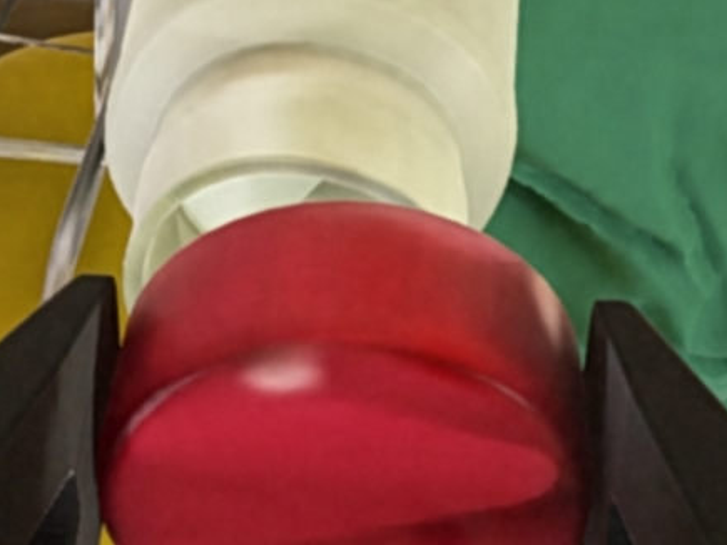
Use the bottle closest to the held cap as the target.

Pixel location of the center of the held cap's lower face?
(351,372)
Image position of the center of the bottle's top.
(291,293)
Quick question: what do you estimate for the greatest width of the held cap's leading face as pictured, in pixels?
457 px
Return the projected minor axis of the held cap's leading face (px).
318 px
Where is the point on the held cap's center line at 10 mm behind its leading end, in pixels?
(344,474)
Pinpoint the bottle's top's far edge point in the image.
(282,412)
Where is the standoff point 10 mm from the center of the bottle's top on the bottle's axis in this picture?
(281,375)
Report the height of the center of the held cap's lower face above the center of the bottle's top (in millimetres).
15 mm
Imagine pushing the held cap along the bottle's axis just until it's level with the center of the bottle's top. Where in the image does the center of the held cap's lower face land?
(358,248)
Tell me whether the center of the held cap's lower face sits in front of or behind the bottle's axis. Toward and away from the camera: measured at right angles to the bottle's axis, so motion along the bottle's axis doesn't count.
In front
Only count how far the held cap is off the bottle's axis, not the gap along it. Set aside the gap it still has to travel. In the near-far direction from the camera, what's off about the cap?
It's too near the camera.
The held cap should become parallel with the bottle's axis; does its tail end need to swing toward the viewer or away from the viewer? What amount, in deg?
Toward, 1°
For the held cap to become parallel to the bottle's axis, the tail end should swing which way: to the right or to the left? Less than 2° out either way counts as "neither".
neither
